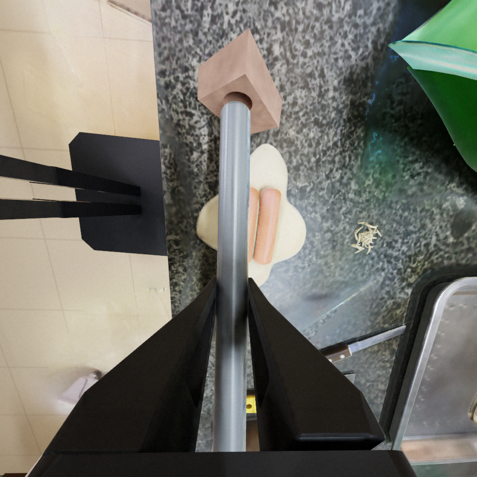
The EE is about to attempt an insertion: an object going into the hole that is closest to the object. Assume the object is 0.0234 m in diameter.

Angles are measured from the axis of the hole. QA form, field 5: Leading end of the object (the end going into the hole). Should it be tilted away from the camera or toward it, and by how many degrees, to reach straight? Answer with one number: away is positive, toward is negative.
-14°
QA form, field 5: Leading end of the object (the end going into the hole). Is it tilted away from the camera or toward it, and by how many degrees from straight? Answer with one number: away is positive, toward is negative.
14°
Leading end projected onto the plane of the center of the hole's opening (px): [237, 88]
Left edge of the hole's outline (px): [223, 101]
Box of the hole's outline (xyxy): [223, 91, 252, 113]
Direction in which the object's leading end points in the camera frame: [0.02, -1.00, 0.03]
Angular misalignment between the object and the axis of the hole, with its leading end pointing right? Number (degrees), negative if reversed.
-3
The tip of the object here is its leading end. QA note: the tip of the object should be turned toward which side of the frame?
Right
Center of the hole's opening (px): [237, 103]
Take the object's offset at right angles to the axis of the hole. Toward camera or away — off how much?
15.2 mm toward the camera.
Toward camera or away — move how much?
15.2 mm away from the camera.
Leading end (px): [235, 115]
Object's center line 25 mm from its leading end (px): [235, 147]
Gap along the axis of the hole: 1.78 cm
